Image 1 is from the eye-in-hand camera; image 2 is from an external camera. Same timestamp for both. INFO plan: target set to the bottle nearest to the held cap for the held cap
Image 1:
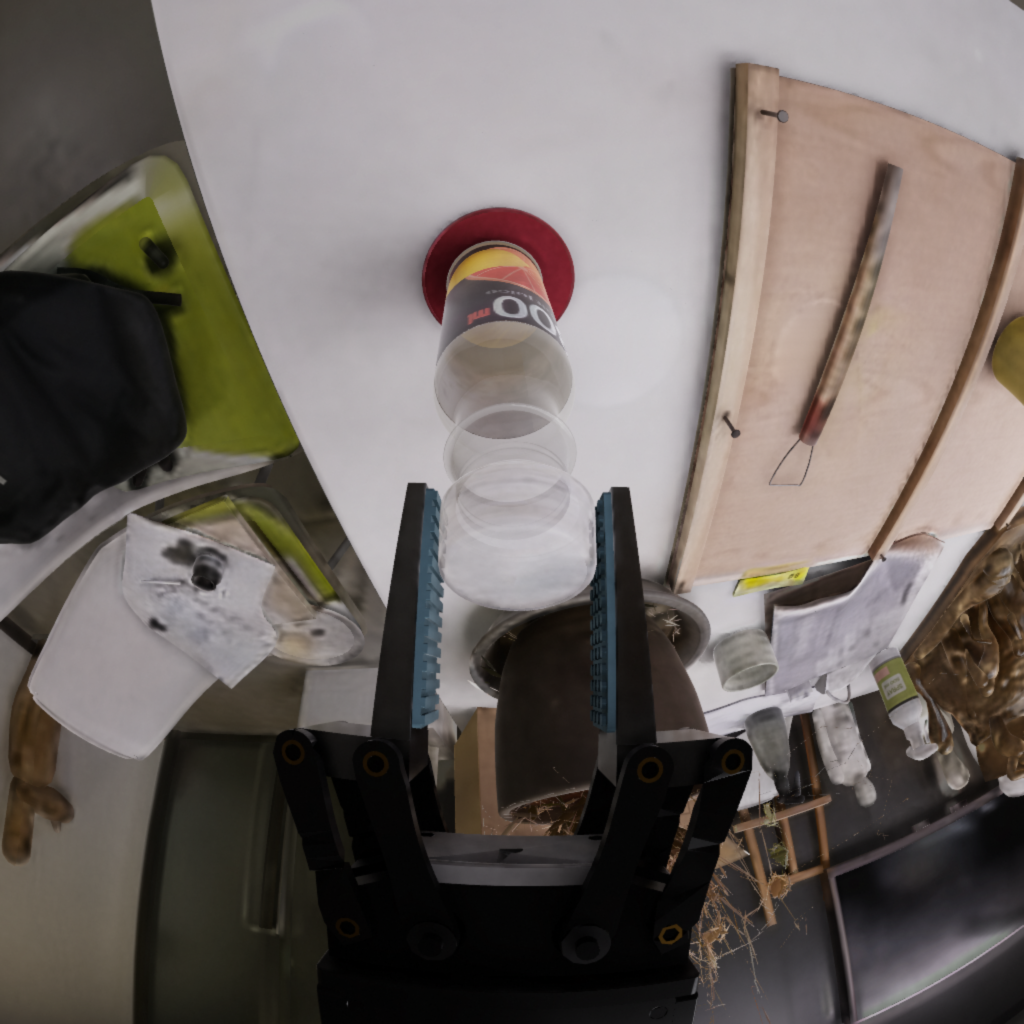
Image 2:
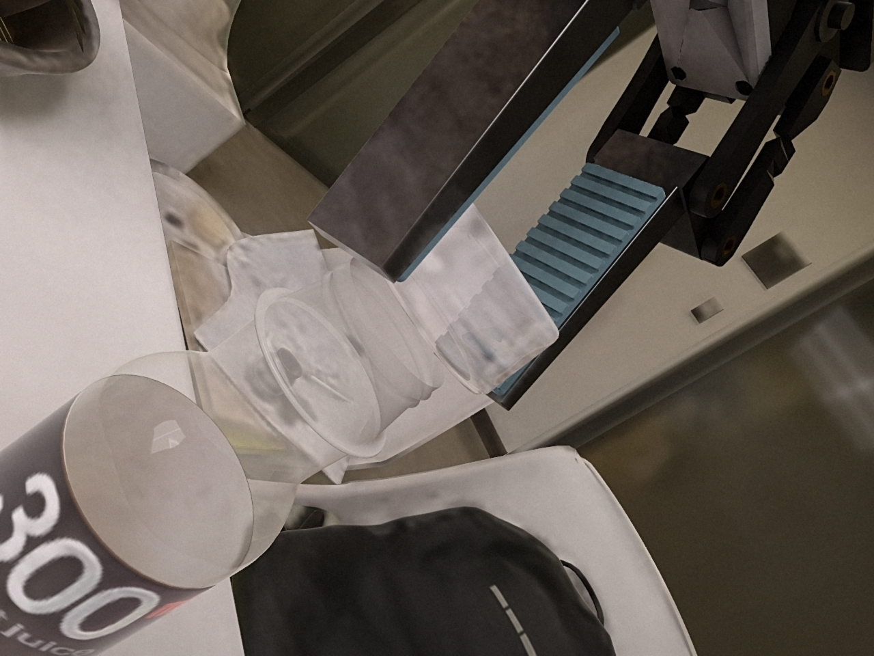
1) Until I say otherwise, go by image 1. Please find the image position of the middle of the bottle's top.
(513, 495)
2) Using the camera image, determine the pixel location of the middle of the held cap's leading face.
(517, 513)
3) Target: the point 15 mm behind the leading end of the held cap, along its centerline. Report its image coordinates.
(517, 558)
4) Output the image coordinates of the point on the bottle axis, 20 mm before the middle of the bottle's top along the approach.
(518, 547)
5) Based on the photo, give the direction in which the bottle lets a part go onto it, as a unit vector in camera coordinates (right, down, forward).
[-0.06, -0.71, 0.70]
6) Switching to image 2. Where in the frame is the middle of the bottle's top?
(387, 328)
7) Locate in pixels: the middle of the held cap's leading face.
(422, 310)
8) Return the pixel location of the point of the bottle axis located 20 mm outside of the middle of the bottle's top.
(466, 275)
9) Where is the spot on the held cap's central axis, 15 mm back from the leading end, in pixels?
(484, 267)
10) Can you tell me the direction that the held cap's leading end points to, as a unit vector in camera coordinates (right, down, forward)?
[-0.82, 0.56, 0.13]
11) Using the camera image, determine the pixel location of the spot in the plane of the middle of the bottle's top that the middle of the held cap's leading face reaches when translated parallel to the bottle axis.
(388, 333)
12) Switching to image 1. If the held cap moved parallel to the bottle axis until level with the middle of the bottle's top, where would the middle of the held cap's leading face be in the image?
(515, 491)
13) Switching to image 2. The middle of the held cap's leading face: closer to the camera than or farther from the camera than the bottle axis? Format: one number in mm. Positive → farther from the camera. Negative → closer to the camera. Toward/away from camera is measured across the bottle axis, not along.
-1
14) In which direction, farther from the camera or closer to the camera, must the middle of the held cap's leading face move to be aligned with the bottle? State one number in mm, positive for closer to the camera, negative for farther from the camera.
-1
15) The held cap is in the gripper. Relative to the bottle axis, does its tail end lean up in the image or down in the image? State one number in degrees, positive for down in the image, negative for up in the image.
-0.7
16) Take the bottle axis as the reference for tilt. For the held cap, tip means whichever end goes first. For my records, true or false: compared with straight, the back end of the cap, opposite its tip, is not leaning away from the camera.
False
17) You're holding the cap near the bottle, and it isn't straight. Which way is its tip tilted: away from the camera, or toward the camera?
toward
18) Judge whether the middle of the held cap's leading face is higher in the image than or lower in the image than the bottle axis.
Lower
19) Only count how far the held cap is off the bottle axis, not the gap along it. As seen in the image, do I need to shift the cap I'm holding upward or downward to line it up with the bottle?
upward
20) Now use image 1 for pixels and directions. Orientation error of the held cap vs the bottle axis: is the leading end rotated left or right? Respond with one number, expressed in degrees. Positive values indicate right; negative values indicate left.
+4.1
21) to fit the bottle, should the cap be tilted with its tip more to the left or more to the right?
left
